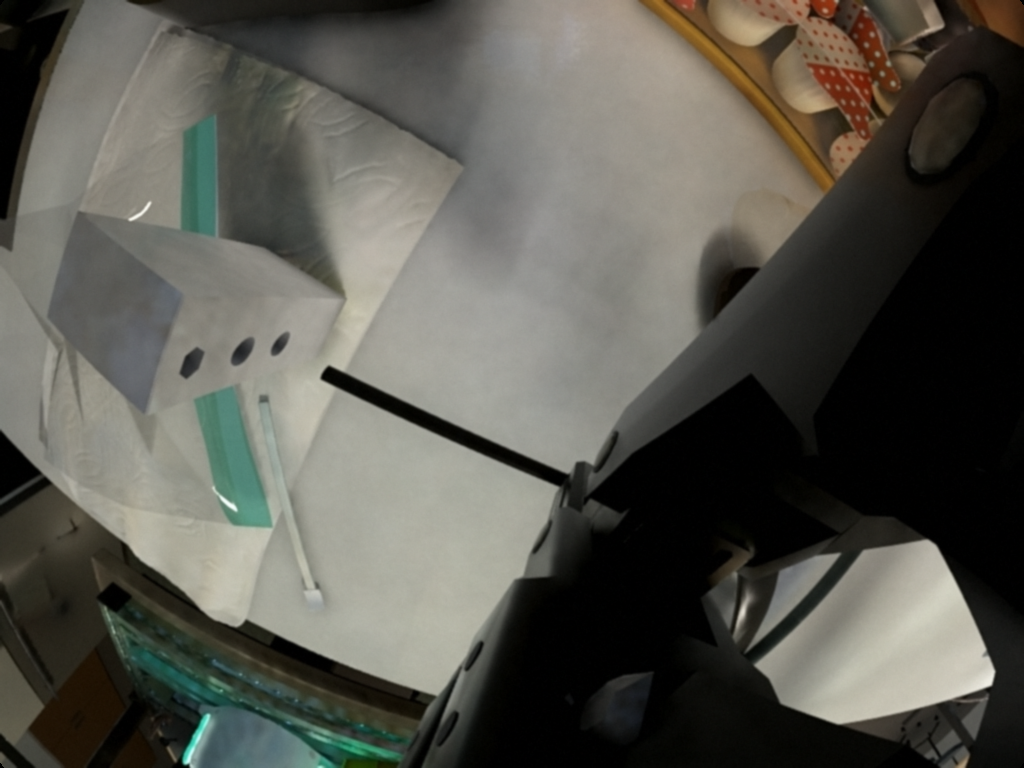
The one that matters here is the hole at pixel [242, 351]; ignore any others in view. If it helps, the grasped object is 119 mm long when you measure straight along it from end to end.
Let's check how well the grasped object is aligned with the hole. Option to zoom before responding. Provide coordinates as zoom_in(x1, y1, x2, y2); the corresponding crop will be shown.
zoom_in(170, 210, 480, 520)
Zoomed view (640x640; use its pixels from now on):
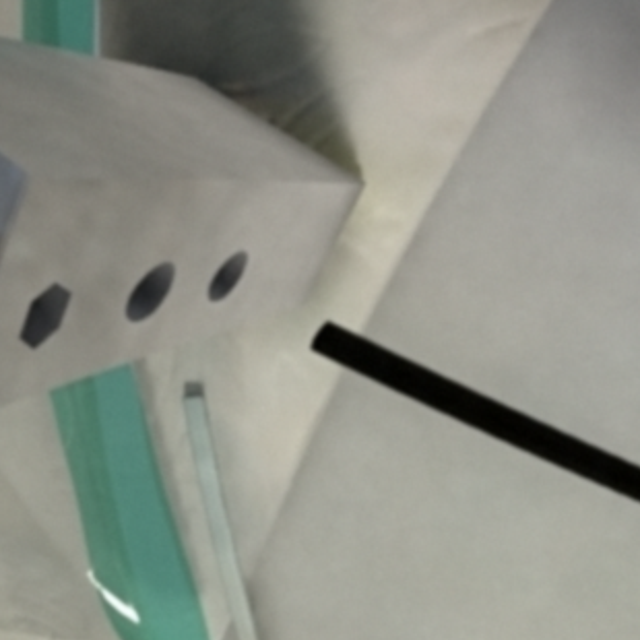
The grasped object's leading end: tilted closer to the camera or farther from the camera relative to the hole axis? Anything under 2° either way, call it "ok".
ok
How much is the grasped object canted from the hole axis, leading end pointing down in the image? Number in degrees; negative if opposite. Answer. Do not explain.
5.9
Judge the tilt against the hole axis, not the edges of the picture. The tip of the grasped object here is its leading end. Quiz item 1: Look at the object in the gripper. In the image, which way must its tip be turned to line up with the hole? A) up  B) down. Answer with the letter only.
A
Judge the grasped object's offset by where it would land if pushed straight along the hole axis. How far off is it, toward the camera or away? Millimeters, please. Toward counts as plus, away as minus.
+3.0 mm
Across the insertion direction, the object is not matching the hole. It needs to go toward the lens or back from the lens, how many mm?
Back from the lens, 3.0 mm.
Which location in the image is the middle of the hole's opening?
[150, 292]
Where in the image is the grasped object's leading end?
[320, 335]
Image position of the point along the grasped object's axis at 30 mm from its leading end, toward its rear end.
[565, 451]
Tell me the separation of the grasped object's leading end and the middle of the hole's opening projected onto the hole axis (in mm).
21.9 mm
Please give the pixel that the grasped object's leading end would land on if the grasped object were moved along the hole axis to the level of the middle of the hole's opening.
[171, 238]
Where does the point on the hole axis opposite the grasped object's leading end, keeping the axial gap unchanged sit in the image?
[295, 389]
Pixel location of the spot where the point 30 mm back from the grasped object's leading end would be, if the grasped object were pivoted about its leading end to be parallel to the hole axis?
[552, 476]
